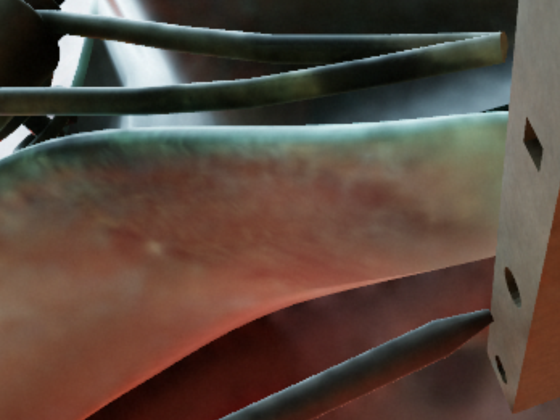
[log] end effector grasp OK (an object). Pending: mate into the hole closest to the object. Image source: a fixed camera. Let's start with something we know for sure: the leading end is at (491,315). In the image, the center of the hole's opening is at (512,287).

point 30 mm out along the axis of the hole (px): (304,357)
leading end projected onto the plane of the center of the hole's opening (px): (511,308)
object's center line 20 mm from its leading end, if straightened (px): (360,360)

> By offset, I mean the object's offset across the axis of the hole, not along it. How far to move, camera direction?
5 mm toward the camera.

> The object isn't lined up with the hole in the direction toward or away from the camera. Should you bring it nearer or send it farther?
Nearer

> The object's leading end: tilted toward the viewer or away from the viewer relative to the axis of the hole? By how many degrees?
5 deg toward

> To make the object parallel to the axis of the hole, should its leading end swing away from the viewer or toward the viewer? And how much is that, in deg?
5 deg away

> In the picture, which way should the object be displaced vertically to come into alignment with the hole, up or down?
Up

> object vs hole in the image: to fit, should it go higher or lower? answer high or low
high

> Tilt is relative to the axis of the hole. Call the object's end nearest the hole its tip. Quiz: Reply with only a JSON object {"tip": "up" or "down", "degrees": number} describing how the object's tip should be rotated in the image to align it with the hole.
{"tip": "down", "degrees": 5}
